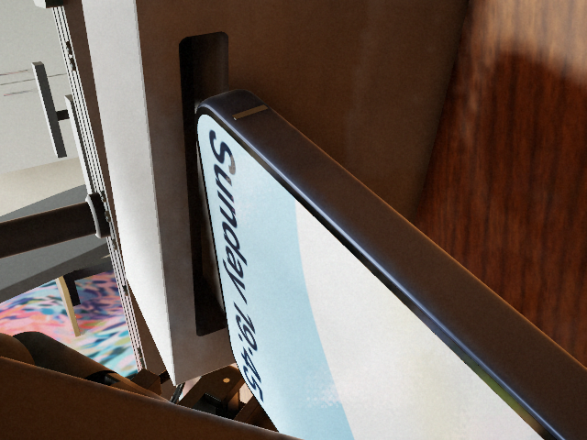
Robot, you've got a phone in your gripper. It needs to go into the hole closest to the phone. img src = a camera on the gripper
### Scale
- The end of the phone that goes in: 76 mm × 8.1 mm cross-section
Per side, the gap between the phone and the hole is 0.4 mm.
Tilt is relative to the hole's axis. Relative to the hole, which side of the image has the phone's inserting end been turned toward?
Left
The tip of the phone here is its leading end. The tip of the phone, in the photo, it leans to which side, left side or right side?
left
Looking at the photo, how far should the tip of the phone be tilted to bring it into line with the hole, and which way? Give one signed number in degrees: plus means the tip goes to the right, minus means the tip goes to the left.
5°
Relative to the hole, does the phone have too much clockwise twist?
No.
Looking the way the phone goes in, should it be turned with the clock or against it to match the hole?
With it
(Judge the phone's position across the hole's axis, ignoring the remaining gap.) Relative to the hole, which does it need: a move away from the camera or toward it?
toward
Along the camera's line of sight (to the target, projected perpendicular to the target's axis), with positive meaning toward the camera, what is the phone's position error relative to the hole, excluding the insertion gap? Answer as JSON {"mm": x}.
{"mm": -6}
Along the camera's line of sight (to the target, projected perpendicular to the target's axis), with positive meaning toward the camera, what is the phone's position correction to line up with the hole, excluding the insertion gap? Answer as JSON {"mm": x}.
{"mm": 6}
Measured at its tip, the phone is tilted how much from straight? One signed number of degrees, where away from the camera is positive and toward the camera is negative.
+2°
